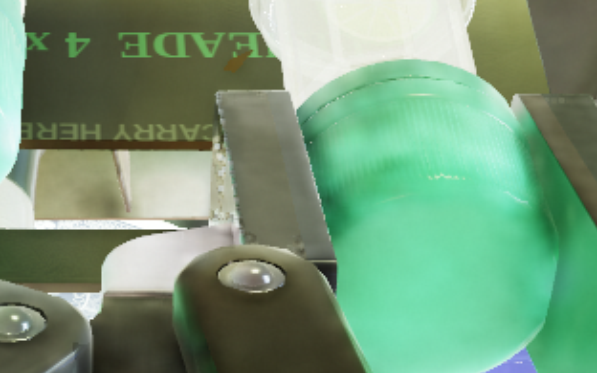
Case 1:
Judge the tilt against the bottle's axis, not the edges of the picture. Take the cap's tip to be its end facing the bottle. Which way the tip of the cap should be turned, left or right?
It should be turned to the right.
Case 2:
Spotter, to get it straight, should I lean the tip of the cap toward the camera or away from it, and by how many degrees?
Toward the camera, 12°
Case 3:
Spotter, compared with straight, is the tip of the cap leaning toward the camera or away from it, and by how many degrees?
Away from the camera, 12°
